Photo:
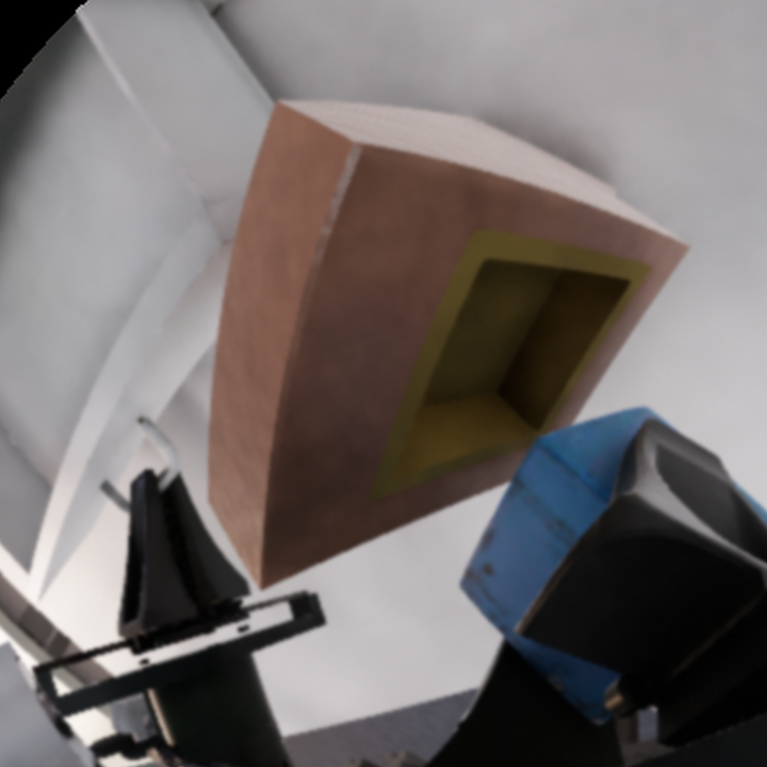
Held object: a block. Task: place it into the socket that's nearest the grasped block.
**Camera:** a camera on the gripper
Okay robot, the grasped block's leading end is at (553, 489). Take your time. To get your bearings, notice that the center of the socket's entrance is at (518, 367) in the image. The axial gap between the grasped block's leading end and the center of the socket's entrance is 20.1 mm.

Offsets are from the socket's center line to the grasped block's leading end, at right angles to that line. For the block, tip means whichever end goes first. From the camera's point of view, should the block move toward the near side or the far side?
Toward the near side.

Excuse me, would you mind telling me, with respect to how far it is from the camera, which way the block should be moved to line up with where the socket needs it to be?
Nearer the camera

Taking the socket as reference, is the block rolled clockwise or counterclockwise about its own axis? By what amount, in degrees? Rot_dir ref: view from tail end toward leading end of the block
0.3 degrees clockwise

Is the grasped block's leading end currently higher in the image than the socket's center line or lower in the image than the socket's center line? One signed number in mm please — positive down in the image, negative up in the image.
+16

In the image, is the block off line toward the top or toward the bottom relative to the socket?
Toward the bottom

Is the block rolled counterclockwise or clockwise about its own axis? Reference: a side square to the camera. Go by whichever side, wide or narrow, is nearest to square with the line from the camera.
Counterclockwise

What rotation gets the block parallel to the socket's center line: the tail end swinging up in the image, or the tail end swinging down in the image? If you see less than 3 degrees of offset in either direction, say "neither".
neither
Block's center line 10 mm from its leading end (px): (581, 515)
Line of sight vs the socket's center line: 61.6 degrees
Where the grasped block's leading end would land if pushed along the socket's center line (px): (502, 439)
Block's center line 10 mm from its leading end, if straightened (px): (580, 516)
